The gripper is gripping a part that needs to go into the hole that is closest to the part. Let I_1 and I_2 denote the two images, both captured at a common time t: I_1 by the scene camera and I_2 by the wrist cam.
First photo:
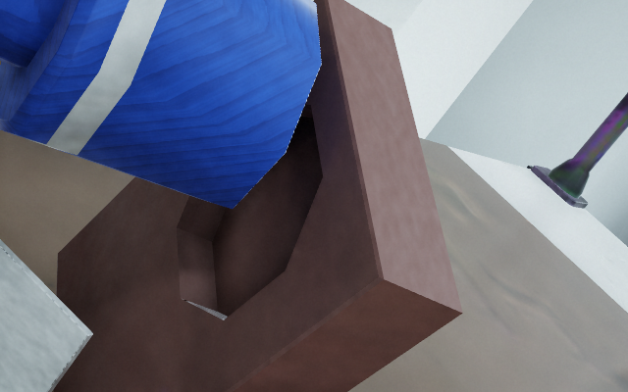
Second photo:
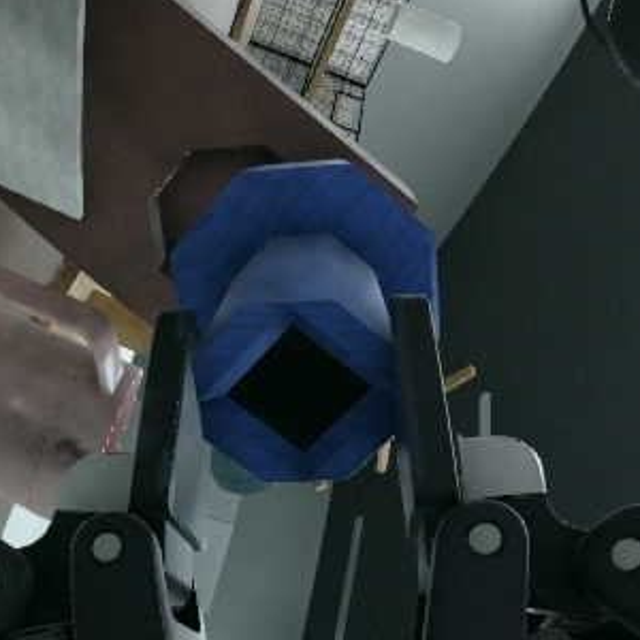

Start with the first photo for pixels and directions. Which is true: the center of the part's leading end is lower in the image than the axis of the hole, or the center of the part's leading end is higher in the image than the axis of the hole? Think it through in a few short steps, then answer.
Leading end at [256, 104], hole at [243, 204]
Gap along the axis ≈ 10.4 mm
Pushed straight in, it lands at [285, 119]
Its miss has a component of 94.9 px toward the top of the picture
Scale that way ≈ 3.58 px/mm
Offset = 94.9 / 3.58 = 26.5 mm
Answer: Higher
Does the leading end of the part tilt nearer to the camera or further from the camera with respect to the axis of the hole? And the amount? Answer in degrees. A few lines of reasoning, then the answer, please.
Leading end at [256, 104]
50 mm back along its center line: [91, 25]
If it were straight, that would be at [99, 25]
The difference has a component of 9.0 px further from the camera
At about 1.44 px/mm, that's 9.0 / 1.44 = 6.2 mm
Its back end leans asin(6.2 / 50) = 7° that way, so its leading end points nearer to the camera
Answer: 7° nearer
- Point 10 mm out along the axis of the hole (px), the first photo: [215, 191]
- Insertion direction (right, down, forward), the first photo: [0.75, 0.35, 0.56]
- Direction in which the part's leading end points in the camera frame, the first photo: [0.81, 0.36, 0.45]
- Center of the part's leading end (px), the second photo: [310, 247]
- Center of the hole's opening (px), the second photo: [236, 232]
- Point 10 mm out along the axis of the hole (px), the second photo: [233, 241]
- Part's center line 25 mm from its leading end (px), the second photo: [308, 265]
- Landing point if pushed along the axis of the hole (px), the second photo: [310, 237]
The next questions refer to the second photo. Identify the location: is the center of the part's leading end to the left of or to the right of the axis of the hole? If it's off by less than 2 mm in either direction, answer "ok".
Right
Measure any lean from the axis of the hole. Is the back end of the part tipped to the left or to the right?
left
